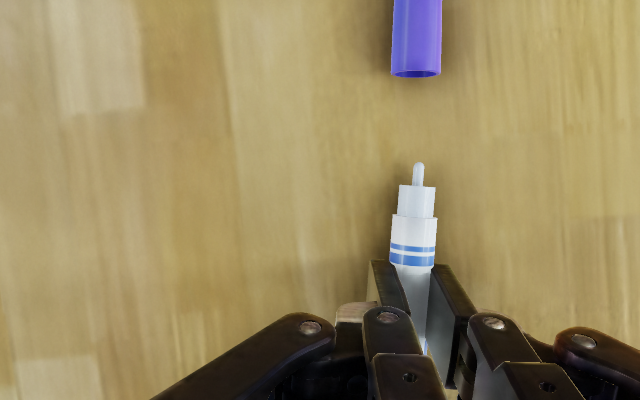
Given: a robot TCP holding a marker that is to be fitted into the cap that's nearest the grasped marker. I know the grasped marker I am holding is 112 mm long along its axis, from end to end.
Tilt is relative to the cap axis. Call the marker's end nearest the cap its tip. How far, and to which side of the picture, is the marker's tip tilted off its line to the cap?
3° to the right
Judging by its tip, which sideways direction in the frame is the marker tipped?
Right
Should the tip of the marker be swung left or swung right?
It should be swung left.
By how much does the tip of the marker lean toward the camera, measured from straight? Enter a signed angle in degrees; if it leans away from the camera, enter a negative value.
-2°
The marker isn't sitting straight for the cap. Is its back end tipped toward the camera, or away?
Toward
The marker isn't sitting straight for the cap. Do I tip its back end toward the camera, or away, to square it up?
Away
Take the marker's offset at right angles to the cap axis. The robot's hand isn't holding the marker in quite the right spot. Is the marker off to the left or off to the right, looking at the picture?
It's off to the right.
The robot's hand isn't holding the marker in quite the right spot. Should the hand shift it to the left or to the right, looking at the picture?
It should shift it to the left.
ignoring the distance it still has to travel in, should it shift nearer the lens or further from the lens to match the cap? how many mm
nearer the lens, 4 mm
